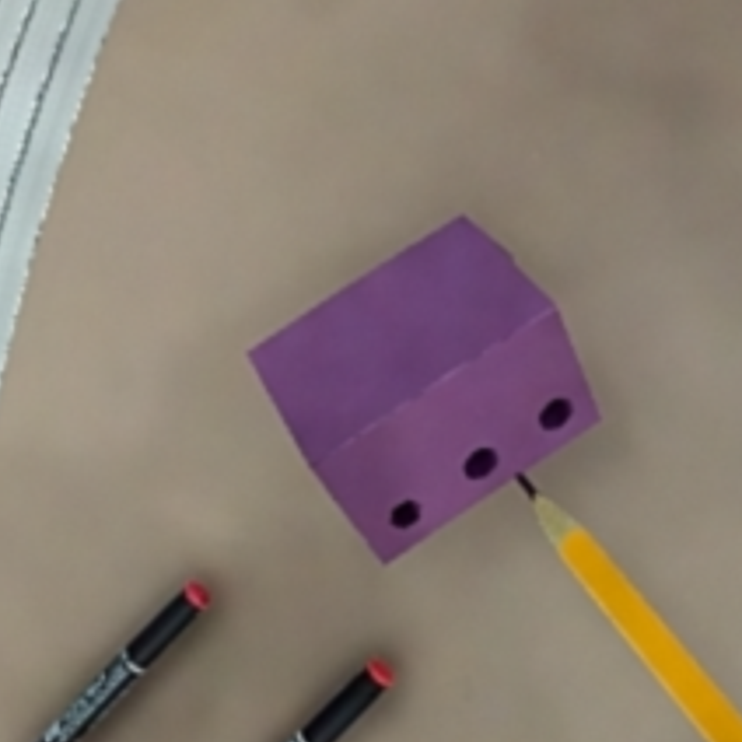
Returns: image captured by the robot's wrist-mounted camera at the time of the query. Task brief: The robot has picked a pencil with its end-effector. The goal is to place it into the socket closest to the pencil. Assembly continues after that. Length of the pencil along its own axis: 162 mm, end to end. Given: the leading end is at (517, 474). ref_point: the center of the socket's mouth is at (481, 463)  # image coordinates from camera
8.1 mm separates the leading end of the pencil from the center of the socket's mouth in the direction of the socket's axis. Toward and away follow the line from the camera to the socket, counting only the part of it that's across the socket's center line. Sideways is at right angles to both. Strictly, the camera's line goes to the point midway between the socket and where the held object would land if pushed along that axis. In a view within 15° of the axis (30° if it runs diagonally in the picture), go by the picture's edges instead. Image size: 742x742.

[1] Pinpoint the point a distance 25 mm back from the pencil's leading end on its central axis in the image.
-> (571, 541)
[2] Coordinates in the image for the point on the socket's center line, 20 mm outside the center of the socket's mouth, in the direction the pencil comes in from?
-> (521, 516)
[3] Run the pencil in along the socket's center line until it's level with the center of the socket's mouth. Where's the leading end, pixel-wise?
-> (501, 453)
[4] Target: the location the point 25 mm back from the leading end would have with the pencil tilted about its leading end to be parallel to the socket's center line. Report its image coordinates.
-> (572, 543)
